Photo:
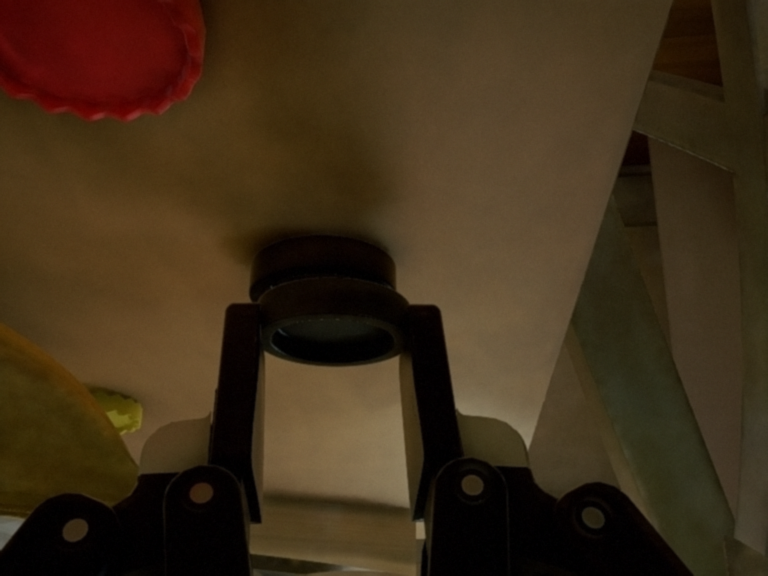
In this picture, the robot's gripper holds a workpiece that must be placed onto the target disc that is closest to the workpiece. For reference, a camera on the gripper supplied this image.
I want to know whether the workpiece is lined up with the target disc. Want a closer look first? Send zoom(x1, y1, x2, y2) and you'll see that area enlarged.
zoom(200, 140, 510, 450)
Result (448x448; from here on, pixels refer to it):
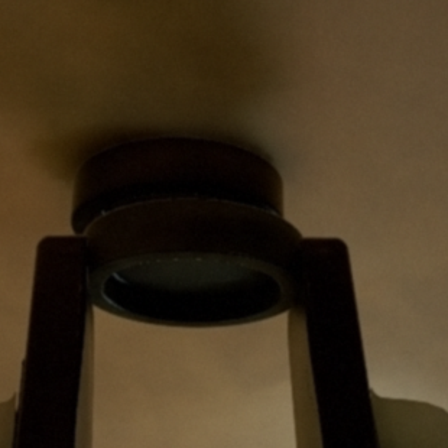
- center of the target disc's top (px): (177, 230)
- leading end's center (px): (193, 243)
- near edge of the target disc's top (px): (178, 182)
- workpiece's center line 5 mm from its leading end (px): (193, 276)
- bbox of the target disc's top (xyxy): [70, 183, 283, 269]
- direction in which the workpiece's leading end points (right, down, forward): [0.00, -0.91, 0.41]
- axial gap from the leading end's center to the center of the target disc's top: 4.8 mm
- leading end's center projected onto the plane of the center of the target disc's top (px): (194, 212)
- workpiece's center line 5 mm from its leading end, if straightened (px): (193, 276)
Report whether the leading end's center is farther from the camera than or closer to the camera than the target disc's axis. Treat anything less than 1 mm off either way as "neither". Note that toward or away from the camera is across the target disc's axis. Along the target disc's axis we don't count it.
closer
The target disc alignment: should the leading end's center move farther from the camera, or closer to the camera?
farther
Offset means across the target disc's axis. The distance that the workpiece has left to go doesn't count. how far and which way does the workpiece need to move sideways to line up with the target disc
2.3 mm left
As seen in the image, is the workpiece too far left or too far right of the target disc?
Too far right
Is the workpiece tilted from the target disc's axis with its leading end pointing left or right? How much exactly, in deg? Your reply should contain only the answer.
right, 1 degree
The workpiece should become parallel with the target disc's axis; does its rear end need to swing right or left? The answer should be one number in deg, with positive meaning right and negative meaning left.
1
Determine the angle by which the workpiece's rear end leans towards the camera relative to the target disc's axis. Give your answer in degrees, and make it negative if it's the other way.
-1
